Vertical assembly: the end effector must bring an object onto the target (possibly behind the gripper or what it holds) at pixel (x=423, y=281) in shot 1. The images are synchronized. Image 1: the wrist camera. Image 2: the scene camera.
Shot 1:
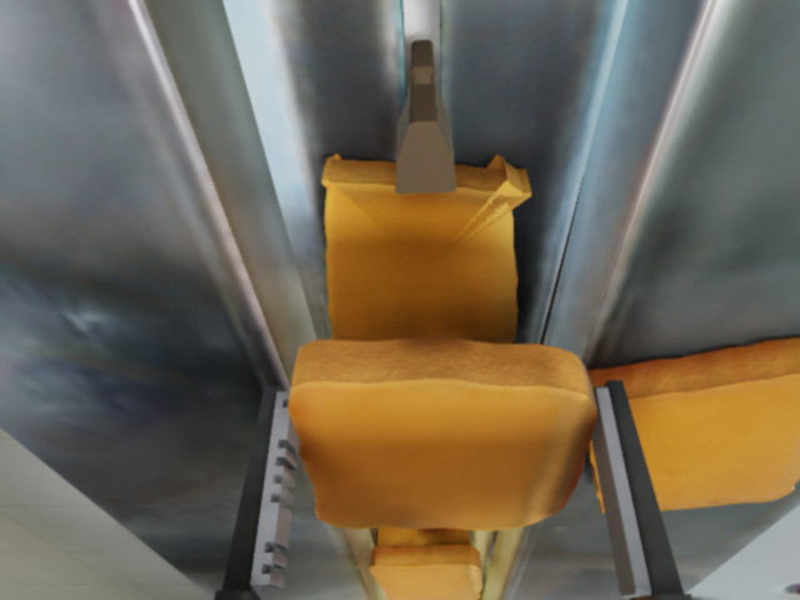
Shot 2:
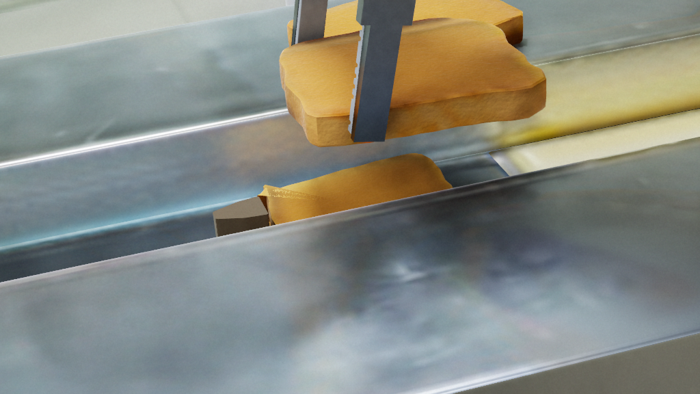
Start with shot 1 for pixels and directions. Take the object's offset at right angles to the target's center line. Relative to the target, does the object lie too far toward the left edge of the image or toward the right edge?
It lies too far toward the right edge.
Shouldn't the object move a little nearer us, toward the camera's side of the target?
Yes
